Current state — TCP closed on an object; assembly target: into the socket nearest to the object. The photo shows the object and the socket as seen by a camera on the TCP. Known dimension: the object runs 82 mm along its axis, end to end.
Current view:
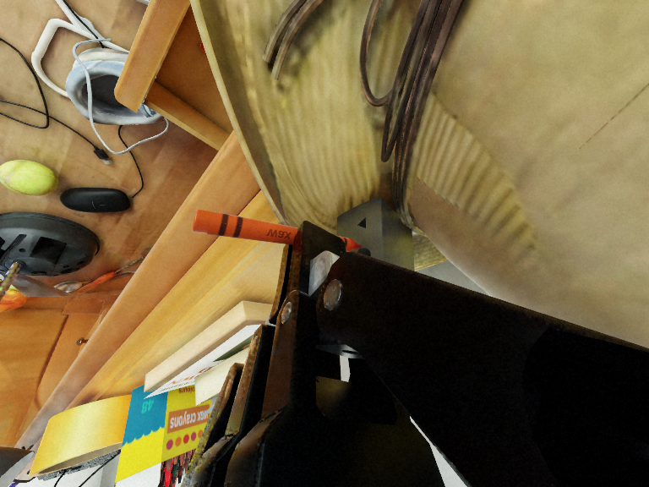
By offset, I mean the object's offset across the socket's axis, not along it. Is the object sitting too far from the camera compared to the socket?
Yes
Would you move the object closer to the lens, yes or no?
Yes
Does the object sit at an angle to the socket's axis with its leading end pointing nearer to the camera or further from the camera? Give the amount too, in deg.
1.7 degrees further
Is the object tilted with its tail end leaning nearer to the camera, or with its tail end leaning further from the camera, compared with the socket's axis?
nearer
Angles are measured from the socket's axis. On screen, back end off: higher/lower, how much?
Lower, 3.0°
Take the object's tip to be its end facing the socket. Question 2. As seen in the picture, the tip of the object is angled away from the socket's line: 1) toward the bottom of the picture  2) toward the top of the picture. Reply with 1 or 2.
2
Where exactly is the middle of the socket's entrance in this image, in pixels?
[363, 255]
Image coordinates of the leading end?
[359, 246]
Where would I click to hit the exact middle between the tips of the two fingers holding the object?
[313, 242]
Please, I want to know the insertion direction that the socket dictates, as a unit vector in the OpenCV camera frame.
[0.75, 0.17, 0.64]
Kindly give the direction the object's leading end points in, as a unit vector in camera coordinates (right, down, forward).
[0.74, 0.11, 0.67]
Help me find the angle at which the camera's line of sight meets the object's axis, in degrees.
38.2
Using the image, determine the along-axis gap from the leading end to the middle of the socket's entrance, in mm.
1.5
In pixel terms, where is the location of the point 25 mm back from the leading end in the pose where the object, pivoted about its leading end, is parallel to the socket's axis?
[328, 239]
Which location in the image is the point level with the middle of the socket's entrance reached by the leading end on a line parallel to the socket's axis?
[361, 247]
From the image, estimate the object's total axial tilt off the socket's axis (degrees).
3.5
